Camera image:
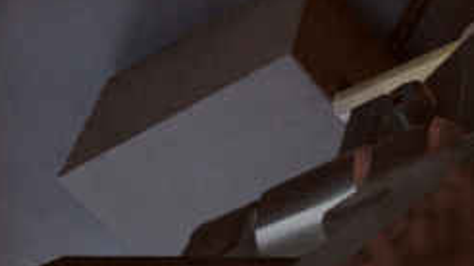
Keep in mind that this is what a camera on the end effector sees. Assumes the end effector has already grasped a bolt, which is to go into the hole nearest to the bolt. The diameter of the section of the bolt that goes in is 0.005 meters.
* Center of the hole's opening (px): (348, 93)
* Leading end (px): (341, 109)
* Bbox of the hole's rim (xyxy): [337, 76, 359, 111]
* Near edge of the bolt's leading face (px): (333, 112)
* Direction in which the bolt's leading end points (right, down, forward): [-0.81, 0.40, 0.42]
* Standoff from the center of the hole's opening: 1 mm
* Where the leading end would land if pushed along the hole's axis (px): (334, 112)
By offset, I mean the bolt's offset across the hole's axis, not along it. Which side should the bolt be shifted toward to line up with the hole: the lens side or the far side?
the far side
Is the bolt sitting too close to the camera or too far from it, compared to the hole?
Too close
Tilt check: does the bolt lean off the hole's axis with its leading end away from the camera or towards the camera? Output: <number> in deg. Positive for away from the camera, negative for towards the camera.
5
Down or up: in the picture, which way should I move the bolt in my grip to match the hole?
up
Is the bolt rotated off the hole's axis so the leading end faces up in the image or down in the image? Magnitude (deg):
Up, 3°
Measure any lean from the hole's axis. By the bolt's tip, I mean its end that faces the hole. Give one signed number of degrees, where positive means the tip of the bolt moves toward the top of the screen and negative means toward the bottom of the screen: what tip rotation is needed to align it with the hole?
-3
